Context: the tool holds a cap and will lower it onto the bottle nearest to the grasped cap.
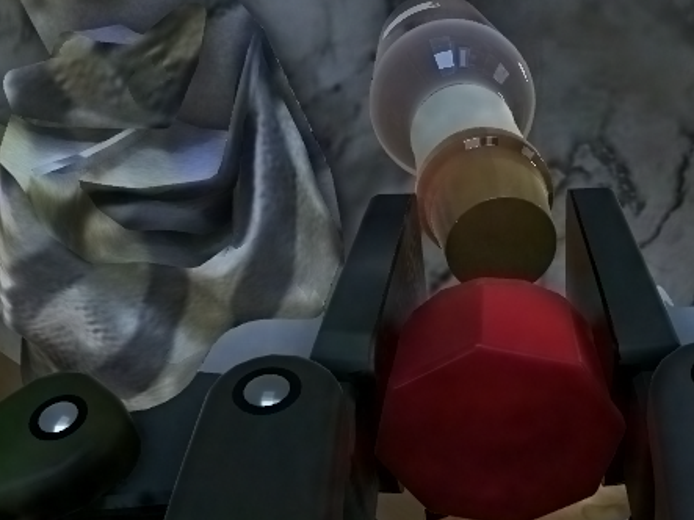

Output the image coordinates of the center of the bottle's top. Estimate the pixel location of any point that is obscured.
(502, 248)
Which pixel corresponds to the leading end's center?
(497, 367)
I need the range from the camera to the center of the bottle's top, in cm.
9.7 cm
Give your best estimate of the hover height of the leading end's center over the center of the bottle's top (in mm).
30
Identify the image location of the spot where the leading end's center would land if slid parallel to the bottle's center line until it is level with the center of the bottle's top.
(466, 244)
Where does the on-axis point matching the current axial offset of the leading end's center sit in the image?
(545, 369)
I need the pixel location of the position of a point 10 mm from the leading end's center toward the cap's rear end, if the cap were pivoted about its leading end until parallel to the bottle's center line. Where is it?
(513, 428)
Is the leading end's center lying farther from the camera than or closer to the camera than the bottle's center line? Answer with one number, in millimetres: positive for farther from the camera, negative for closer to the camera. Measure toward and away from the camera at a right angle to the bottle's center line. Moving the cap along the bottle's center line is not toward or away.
-3
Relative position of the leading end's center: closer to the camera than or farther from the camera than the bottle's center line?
Closer
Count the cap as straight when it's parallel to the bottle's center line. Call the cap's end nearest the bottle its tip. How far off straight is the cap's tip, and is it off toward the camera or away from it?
9°, away from the camera
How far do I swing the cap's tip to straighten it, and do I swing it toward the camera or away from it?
9°, toward the camera
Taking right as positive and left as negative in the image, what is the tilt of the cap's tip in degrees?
7°
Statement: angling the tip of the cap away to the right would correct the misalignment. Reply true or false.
false
